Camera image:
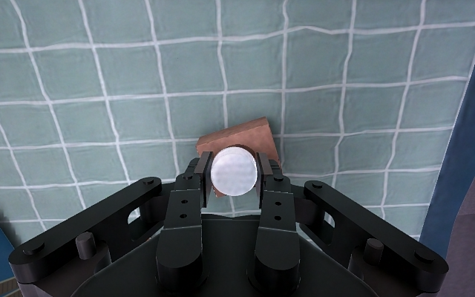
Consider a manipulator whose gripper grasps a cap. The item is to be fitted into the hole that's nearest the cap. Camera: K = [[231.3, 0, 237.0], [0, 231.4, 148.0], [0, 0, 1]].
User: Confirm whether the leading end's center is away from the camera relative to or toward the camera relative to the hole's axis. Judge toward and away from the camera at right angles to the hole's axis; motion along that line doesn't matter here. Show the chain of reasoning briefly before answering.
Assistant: Leading end at (234, 167), hole at (237, 163)
Gap along the axis ≈ 21.0 mm
Pushed straight in, it lands at (234, 155)
Its miss has a component of 8.3 px toward the camera
Scale that way ≈ 1.17 px/mm
Offset = 8.3 / 1.17 = 7.1 mm
Answer: toward
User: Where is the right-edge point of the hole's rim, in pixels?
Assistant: (258, 163)
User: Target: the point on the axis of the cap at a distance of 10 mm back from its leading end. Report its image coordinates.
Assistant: (233, 173)
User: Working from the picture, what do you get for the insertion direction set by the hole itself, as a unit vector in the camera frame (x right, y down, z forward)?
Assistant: [0.00, -0.37, 0.93]
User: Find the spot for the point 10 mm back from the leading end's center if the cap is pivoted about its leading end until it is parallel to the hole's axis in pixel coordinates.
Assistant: (233, 174)
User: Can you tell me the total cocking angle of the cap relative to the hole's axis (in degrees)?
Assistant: 2°
